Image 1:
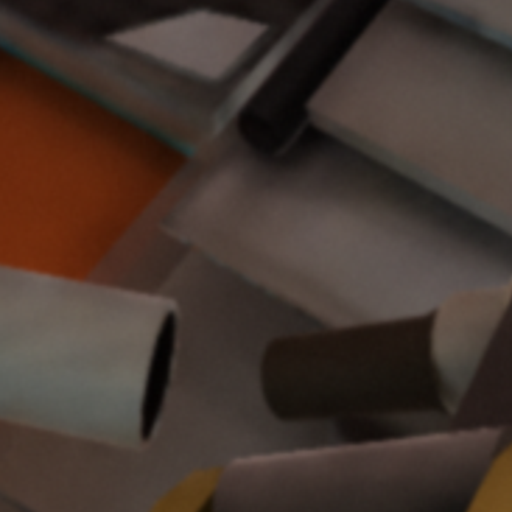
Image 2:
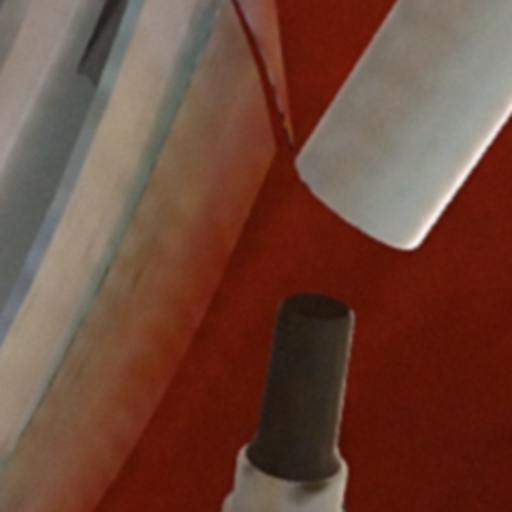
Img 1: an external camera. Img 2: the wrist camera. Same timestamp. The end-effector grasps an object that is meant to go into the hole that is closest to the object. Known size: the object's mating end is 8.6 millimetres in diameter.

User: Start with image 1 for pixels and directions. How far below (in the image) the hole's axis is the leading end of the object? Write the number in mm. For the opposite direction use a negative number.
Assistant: -1.9
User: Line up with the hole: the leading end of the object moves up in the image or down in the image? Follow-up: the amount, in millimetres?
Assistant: 1.9 mm down
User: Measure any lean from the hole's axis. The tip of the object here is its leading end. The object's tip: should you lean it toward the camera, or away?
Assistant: toward
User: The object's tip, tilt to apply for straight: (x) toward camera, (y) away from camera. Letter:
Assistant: x
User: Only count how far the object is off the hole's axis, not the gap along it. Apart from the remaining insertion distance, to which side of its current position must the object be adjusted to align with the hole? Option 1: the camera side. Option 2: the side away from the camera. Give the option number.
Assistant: 2
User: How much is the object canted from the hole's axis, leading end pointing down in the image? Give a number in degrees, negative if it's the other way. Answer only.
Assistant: 16
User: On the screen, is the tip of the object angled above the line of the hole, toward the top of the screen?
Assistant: No
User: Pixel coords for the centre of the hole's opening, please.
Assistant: [159, 376]
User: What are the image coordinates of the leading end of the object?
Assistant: [276, 380]
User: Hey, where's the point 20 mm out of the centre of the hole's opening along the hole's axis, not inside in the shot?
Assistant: [358, 417]
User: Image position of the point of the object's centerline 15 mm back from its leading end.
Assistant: [418, 364]
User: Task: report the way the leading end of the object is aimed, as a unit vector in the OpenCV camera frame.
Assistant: [-0.91, 0.10, 0.39]
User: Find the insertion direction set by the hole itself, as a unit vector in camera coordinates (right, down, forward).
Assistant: [-0.97, -0.20, 0.12]
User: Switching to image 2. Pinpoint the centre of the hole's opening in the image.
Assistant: [356, 203]
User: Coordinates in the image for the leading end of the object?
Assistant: [316, 306]
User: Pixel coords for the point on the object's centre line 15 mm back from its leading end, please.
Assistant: [298, 429]
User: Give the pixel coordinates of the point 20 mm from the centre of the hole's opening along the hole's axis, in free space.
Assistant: [256, 355]
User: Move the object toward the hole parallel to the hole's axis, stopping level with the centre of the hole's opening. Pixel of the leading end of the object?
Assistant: [377, 216]
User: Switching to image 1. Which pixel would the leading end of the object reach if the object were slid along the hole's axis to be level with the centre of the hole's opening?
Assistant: [160, 356]
